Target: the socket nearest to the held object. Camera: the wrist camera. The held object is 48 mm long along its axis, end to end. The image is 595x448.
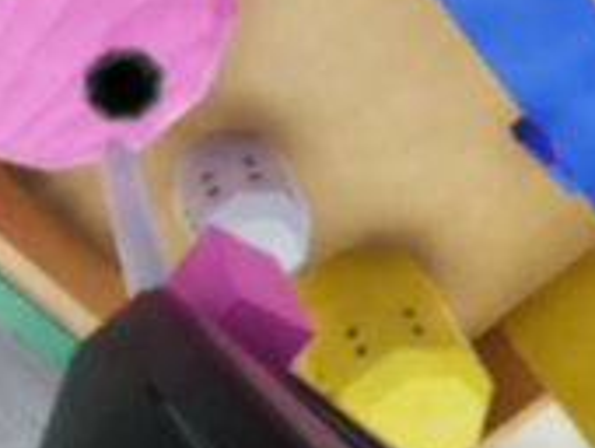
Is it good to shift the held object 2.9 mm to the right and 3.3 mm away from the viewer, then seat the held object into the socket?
No. That move goes the wrong way. Move the held object 2.9 mm to the right and 3.3 mm toward the viewer. Then push it straight in.
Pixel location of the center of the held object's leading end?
(111, 143)
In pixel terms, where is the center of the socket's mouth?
(123, 85)
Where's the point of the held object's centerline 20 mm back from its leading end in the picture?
(134, 229)
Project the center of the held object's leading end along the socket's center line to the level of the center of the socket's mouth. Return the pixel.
(106, 113)
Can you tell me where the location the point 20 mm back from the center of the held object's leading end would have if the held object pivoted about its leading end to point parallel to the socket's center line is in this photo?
(128, 234)
